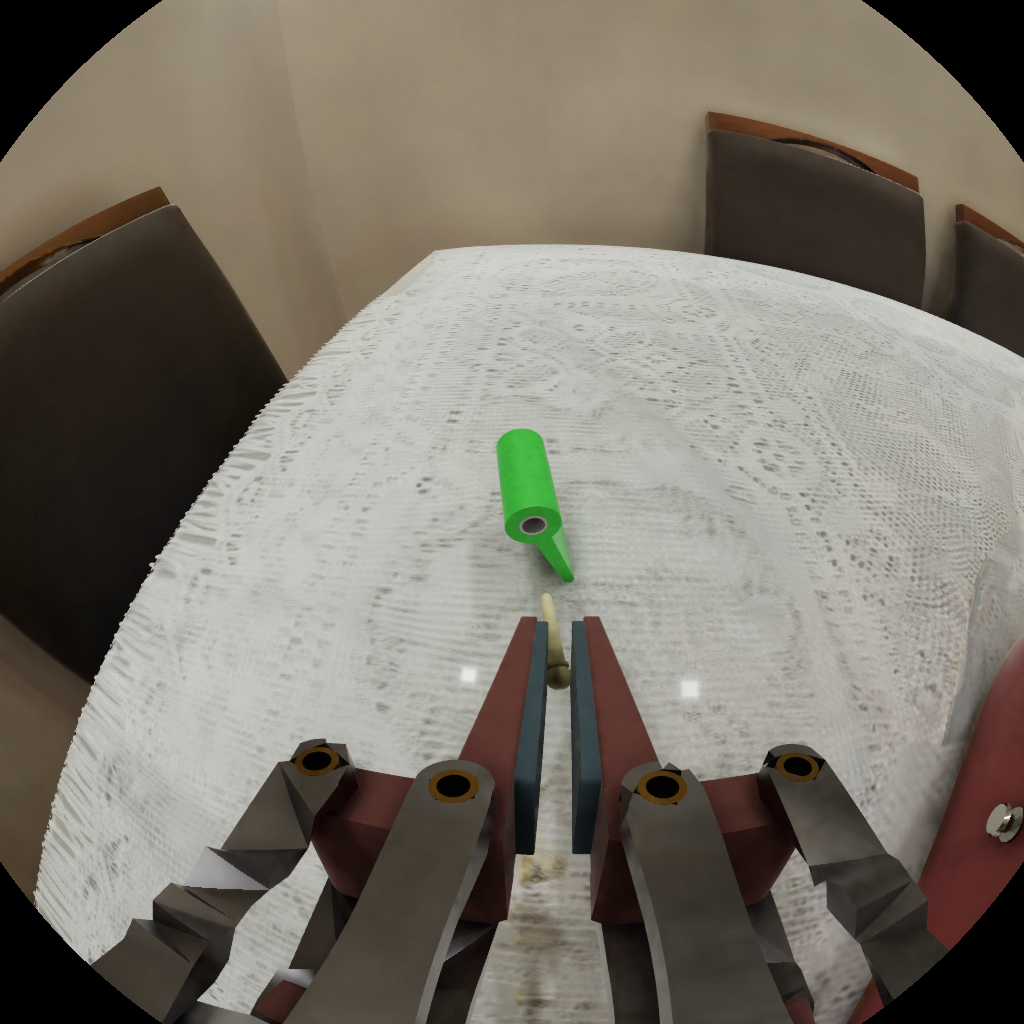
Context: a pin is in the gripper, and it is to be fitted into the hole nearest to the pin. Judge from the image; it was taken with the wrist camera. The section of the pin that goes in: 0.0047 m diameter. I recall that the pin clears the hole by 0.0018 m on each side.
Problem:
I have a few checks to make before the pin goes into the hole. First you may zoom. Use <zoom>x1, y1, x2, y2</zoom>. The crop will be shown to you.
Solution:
<zoom>410, 450, 640, 680</zoom>
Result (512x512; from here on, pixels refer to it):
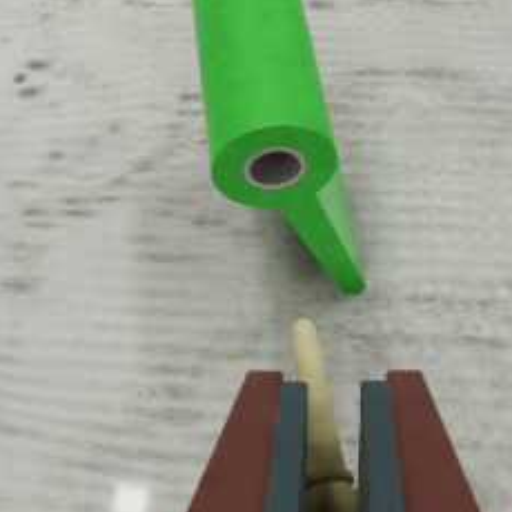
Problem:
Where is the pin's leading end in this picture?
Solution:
x=302, y=323
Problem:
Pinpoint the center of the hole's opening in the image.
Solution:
x=275, y=168
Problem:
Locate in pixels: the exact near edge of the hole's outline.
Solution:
x=272, y=151
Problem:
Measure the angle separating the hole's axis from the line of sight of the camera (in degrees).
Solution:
51
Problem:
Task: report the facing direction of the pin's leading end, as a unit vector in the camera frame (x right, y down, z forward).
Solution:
[-0.10, -0.74, 0.67]
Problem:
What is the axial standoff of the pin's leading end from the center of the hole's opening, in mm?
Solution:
30
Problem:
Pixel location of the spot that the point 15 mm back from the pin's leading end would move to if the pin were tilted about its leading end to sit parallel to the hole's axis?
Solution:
x=318, y=422
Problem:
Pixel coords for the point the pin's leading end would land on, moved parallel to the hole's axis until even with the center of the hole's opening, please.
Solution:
x=274, y=158
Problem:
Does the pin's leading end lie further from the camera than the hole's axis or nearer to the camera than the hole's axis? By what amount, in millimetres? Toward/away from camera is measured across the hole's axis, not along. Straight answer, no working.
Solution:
2 mm nearer
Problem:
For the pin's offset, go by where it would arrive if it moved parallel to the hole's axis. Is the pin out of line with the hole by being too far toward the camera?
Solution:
Yes
